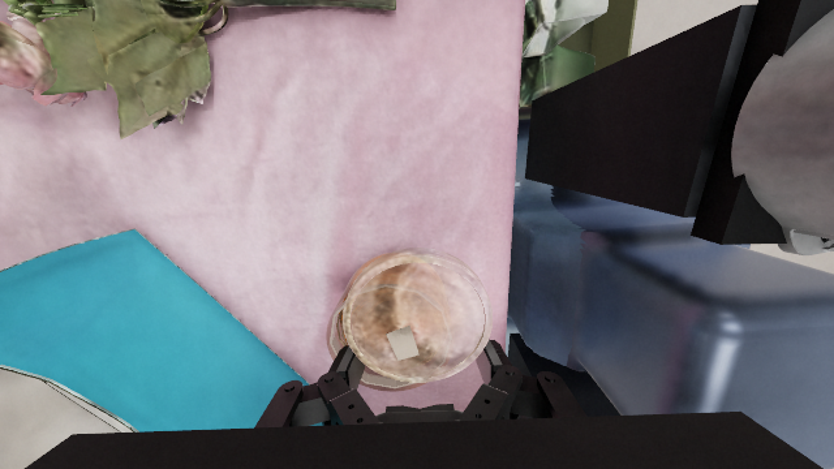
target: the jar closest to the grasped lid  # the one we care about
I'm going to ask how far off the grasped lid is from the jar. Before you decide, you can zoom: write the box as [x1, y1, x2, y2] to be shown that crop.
[280, 130, 560, 410]
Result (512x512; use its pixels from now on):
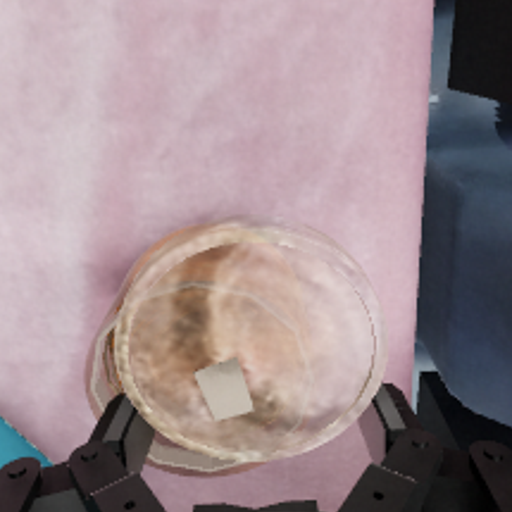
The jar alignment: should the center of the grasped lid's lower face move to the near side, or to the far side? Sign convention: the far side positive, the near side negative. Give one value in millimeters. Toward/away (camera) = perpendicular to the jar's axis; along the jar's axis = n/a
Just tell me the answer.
23.5
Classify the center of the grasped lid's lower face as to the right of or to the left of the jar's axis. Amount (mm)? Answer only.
right, 16.0 mm
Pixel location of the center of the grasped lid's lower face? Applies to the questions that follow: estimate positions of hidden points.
(251, 335)
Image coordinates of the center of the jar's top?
(201, 383)
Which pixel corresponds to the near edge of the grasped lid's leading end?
(263, 214)
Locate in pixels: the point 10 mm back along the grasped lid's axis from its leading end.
(251, 353)
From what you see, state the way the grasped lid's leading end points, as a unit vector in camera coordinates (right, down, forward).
[-0.01, -0.30, 0.95]
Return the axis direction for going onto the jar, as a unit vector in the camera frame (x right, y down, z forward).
[0.00, -0.29, 0.96]
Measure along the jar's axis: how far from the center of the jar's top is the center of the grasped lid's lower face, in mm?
3.3 mm
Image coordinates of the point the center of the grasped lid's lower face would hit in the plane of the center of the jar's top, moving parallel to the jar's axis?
(251, 330)
